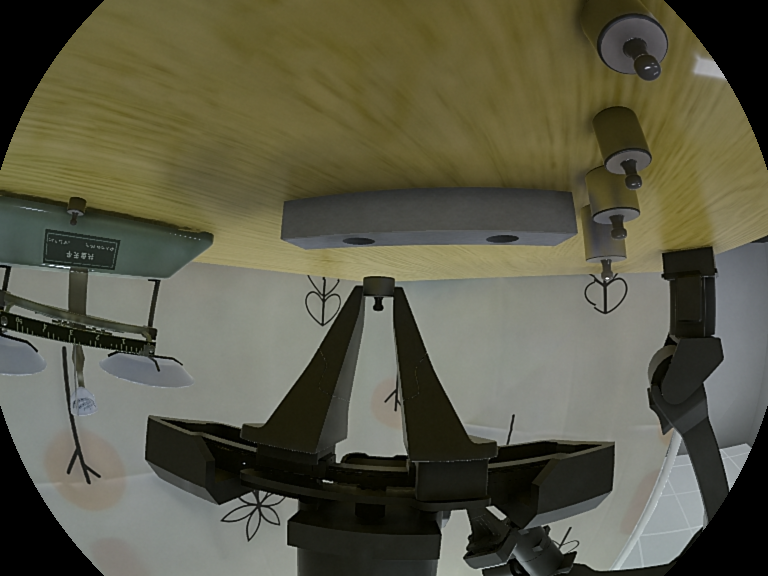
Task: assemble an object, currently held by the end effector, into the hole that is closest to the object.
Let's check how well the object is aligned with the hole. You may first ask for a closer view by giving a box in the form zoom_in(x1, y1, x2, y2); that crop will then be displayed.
zoom_in(320, 210, 470, 360)
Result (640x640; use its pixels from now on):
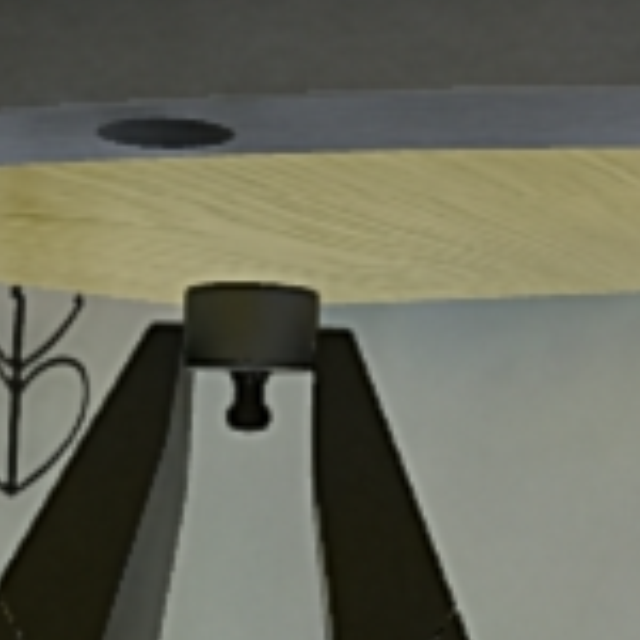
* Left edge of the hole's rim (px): (96, 133)
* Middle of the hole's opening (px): (165, 134)
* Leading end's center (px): (252, 289)
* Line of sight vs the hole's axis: 77 degrees
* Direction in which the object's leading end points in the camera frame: [0.03, -1.00, 0.09]
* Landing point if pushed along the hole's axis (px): (254, 131)
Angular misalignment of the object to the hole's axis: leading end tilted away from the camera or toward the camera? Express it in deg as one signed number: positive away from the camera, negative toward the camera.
+2
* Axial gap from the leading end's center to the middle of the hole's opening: 17.2 mm
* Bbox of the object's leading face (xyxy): [184, 280, 320, 298]
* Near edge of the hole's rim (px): (163, 117)
